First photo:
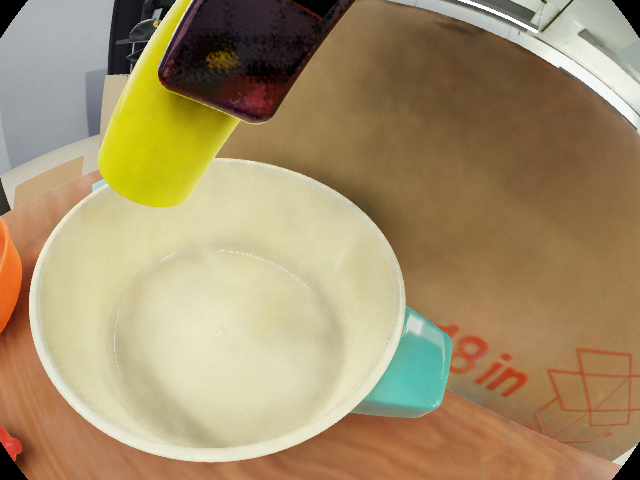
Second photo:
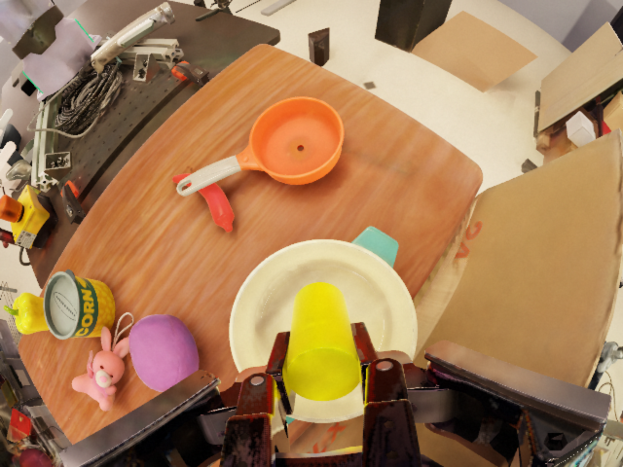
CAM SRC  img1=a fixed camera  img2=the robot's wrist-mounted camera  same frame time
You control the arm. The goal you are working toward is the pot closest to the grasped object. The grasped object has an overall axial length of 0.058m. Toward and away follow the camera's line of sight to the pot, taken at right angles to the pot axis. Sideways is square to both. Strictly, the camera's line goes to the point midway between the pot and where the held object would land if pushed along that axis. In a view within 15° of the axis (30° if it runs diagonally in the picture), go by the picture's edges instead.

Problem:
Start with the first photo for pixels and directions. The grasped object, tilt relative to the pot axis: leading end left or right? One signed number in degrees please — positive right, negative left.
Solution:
-27.5
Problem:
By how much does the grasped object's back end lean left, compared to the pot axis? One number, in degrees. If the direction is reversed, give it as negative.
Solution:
-27.5
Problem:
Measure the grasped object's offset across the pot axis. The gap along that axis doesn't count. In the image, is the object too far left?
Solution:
Yes
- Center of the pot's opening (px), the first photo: (211, 234)
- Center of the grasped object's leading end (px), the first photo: (146, 169)
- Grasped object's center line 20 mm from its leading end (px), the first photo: (179, 106)
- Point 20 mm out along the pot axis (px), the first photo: (211, 175)
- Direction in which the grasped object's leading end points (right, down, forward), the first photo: [-0.66, 0.64, 0.39]
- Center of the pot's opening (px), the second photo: (323, 334)
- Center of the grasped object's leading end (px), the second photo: (319, 305)
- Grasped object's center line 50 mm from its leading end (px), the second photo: (322, 363)
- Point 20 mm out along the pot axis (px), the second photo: (323, 337)
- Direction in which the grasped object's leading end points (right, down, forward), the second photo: [0.00, -0.24, 0.97]
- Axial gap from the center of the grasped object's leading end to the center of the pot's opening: 21.3 mm
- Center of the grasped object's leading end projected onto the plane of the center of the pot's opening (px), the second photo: (319, 305)
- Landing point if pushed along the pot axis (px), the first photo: (156, 232)
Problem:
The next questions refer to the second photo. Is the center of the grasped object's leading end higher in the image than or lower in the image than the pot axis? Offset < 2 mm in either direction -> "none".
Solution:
Higher
